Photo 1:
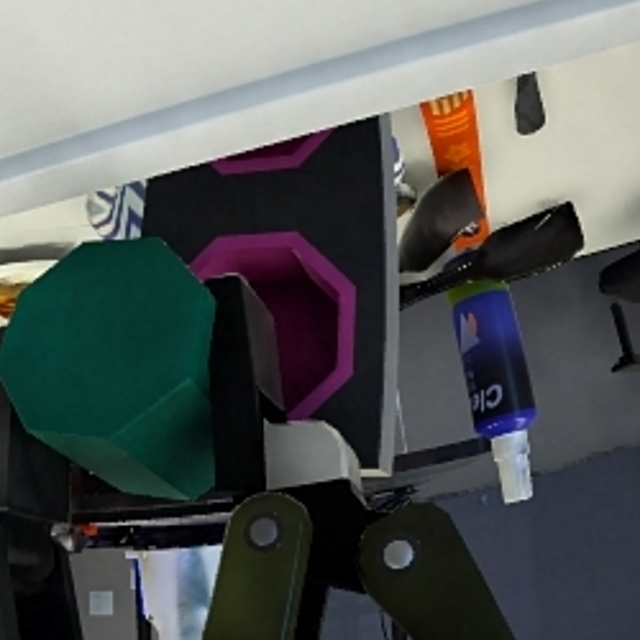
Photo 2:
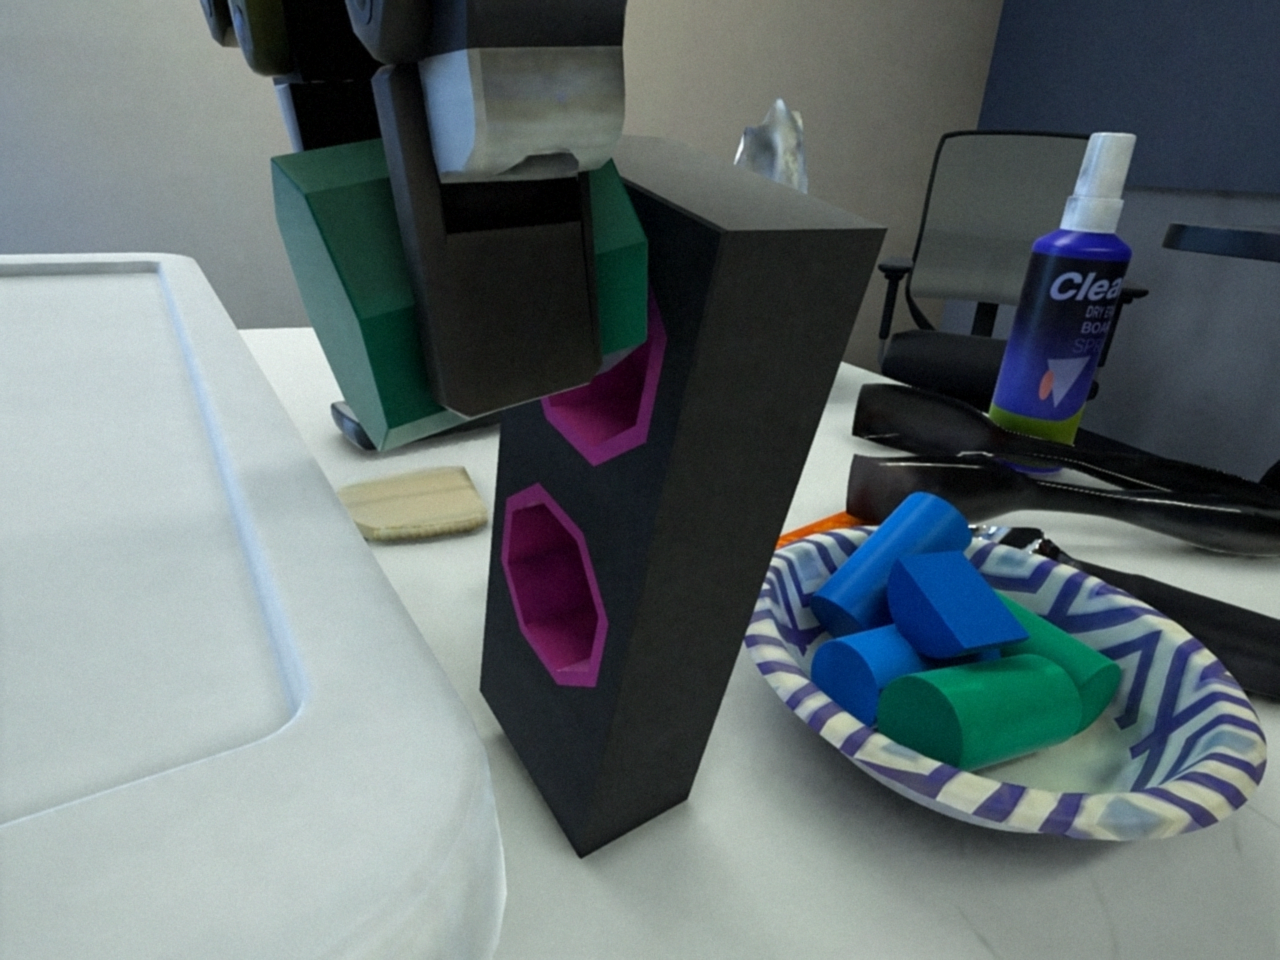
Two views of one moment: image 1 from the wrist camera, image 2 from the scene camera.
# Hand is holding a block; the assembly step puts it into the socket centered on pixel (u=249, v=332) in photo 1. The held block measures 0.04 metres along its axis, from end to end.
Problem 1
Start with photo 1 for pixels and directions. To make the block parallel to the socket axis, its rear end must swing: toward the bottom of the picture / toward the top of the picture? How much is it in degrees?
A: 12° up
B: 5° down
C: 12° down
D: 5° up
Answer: C

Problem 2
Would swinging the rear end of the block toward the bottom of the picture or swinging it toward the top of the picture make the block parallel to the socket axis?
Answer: down
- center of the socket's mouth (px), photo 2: (583, 334)

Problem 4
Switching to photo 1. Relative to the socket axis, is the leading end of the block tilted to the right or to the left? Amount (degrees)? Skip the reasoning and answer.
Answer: 2° left

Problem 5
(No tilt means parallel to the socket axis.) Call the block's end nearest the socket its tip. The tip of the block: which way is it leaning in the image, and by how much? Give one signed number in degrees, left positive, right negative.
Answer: 2°

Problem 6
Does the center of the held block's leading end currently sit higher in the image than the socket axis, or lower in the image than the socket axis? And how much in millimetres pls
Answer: 18.4 mm lower

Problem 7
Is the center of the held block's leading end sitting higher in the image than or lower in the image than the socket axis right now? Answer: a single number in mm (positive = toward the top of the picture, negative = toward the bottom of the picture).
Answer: -18.4
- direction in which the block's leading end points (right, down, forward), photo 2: [0.83, -0.37, 0.43]
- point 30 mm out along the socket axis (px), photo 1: (205, 292)
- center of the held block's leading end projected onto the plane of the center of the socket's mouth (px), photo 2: (634, 246)

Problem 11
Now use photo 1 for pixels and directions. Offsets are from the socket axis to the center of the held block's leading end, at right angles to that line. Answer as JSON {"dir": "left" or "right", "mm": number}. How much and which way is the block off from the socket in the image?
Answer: {"dir": "left", "mm": 14.8}

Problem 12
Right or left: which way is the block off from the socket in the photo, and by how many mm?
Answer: Left, 14.8 mm
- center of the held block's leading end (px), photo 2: (581, 247)
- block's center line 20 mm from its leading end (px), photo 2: (464, 279)
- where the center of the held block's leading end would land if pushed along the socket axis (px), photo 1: (194, 420)
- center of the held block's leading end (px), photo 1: (177, 413)
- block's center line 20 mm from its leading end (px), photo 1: (140, 377)

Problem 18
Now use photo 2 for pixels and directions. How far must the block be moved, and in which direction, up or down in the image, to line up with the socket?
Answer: 14.5 mm down
